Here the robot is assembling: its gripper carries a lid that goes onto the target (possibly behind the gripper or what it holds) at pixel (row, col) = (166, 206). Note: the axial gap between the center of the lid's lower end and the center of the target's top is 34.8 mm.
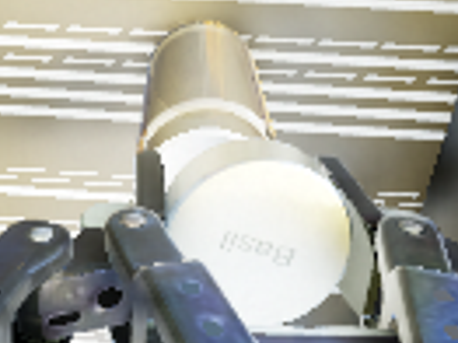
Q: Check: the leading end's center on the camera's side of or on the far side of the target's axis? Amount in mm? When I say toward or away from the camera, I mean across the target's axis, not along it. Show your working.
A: Leading end at (246, 220), target at (206, 166)
Gap along the axis ≈ 34.8 mm
Pushed straight on, it lands at (236, 150)
Its miss has a component of 13.7 px towards the camera
Scale that way ≈ 2.83 px/mm
Offset = 13.7 / 2.83 = 4.8 mm
Answer: camera's side, 4.8 mm
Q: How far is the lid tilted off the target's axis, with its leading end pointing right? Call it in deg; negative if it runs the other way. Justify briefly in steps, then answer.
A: Leading end at (246, 220)
10 mm back along its center line: (254, 240)
If it were straight, that would be at (250, 246)
The difference has a component of 4.0 px right
At about 4.33 px/mm, that's 4.0 / 4.33 = 0.9 mm
Its tail end leans asin(0.9 / 10) = 5° that way, so its leading end points left
Answer: -5
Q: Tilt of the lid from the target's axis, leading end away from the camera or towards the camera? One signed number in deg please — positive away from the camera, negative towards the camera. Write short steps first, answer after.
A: Leading end at (246, 220)
10 mm back along its center line: (254, 240)
If it were straight, that would be at (250, 246)
The difference has a component of 5.1 px towards the camera
At about 3.37 px/mm, that's 5.1 / 3.37 = 1.5 mm
Its tail end leans asin(1.5 / 10) = 9° that way, so its leading end points away from the camera
Answer: +9
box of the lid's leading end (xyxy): [158, 137, 335, 296]
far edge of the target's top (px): (213, 222)
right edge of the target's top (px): (278, 159)
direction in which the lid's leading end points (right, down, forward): [0.00, -0.33, 0.95]
